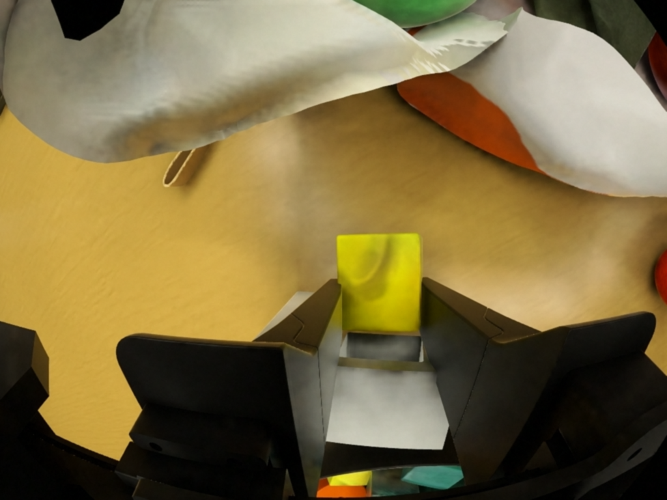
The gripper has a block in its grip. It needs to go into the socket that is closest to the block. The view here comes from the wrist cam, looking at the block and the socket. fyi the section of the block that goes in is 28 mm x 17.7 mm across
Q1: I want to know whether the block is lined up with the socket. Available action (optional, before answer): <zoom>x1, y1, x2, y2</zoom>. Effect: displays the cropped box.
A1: <zoom>300, 210, 500, 410</zoom>
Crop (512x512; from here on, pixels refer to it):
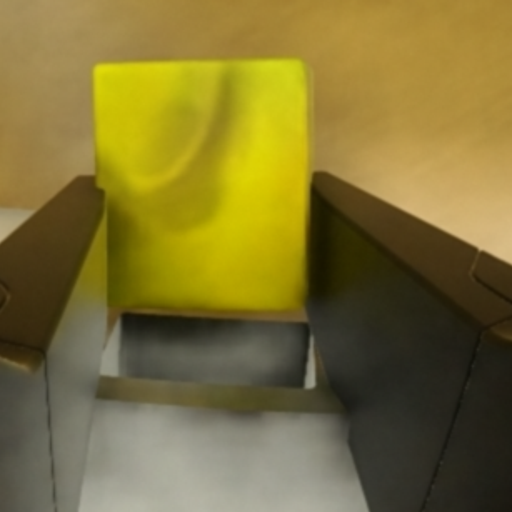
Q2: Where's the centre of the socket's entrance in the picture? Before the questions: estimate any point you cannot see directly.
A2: (210, 348)
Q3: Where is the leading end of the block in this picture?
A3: (209, 298)
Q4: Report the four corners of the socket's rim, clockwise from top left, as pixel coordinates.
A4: (117, 311), (310, 322), (319, 388), (94, 374)
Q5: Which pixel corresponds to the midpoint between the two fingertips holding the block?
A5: (187, 209)
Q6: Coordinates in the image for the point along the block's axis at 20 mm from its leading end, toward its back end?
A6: (209, 153)
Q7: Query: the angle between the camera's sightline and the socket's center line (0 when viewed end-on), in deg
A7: 61°
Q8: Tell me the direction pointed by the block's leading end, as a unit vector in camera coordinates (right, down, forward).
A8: [0.02, 1.00, 0.01]
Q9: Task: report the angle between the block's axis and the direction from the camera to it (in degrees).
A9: 76°
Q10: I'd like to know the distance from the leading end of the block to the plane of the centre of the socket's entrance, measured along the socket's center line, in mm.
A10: 5.7 mm
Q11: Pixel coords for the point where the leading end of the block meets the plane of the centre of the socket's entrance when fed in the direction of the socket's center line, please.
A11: (207, 334)
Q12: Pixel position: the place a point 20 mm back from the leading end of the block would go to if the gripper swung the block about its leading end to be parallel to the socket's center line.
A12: (216, 159)
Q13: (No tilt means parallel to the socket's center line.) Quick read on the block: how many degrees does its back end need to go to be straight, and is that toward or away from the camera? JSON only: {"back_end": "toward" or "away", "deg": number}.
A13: {"back_end": "toward", "deg": 11}
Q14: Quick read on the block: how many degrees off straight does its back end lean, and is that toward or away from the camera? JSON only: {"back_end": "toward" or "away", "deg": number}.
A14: {"back_end": "away", "deg": 11}
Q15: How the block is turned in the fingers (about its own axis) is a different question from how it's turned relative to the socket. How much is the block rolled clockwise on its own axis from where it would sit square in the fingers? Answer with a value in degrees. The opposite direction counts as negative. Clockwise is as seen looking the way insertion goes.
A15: 16
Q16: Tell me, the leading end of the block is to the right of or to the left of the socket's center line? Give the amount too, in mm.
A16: Left, 0.6 mm
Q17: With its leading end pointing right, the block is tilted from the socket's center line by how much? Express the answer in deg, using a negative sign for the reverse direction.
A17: 3
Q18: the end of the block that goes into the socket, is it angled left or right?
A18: right
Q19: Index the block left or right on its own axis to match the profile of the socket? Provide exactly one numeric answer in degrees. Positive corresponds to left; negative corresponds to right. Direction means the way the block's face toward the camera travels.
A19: -6
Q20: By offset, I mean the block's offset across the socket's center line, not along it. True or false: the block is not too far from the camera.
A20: False
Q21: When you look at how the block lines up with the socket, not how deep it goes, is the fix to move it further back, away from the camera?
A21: No
